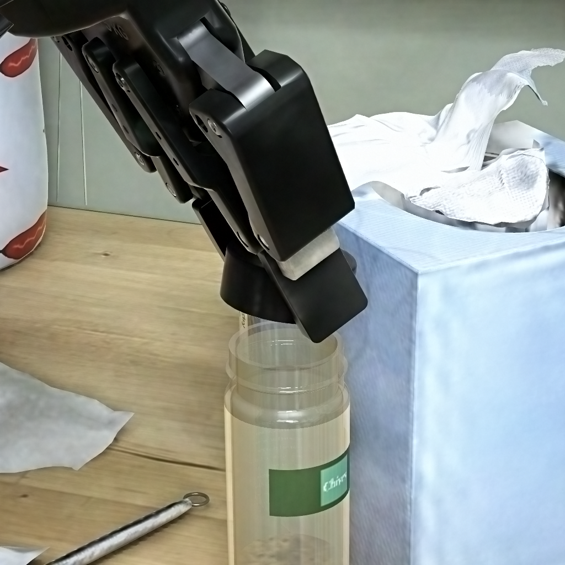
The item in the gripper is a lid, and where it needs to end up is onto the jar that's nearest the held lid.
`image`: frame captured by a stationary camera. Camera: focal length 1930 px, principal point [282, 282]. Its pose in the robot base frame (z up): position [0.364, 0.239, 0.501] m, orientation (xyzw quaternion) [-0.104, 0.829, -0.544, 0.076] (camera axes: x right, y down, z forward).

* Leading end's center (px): [285, 301]
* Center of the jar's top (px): [286, 343]
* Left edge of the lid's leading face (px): [219, 293]
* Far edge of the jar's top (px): [285, 319]
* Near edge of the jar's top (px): [286, 369]
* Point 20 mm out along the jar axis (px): [285, 285]
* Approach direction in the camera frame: [0.01, 0.92, 0.40]
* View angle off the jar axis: 65°
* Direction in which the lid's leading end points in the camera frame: [-0.13, 0.94, 0.31]
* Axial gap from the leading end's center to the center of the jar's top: 14.5 mm
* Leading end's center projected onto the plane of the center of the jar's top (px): [286, 343]

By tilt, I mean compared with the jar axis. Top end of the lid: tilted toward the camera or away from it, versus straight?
Away

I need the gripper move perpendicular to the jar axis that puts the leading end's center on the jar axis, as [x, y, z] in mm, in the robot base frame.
[-0.1, 0.0, 0.0]

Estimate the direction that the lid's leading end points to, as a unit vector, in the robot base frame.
[0.12, 0.12, -0.99]

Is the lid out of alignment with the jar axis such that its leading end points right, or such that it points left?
Left

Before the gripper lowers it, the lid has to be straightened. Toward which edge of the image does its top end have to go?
Left

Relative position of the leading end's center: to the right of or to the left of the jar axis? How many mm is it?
Left, 0.1 mm
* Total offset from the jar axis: 0.1 mm
